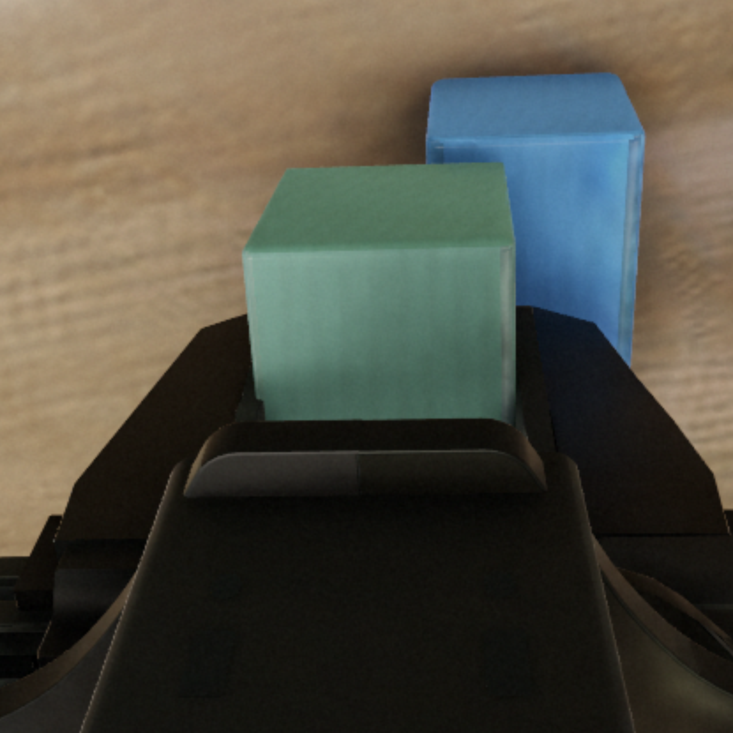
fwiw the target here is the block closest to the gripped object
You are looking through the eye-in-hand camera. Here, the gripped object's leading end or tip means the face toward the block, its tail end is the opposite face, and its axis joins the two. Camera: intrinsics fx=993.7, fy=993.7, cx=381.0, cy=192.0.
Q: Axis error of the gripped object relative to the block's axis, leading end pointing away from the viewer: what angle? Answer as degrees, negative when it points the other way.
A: 4

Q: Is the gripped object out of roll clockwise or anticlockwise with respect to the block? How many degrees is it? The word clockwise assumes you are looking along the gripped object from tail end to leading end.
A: 0 degrees

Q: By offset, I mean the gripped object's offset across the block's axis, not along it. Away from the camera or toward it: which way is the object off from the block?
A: away

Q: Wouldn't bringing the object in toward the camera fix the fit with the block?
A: Yes

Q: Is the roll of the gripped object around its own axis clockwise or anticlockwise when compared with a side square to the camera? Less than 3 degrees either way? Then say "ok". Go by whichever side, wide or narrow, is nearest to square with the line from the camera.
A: Anticlockwise

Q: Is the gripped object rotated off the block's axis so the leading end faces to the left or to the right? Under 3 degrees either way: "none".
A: none

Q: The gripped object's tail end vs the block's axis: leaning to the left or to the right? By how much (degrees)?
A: 1 degree right

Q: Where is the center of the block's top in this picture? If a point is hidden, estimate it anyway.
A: [532, 329]

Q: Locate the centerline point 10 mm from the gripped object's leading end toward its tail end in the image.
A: [400, 400]

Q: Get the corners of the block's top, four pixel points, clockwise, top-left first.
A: [425, 138], [647, 132], [624, 493], [436, 494]

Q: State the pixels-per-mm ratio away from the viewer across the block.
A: 5.9

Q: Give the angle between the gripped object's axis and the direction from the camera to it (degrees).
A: 29

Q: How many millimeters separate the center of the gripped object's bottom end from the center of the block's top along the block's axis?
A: 2.9 mm

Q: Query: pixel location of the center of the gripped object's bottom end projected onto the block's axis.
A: [534, 339]

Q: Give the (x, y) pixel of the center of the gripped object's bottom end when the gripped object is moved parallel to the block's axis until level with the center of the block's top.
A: [402, 353]
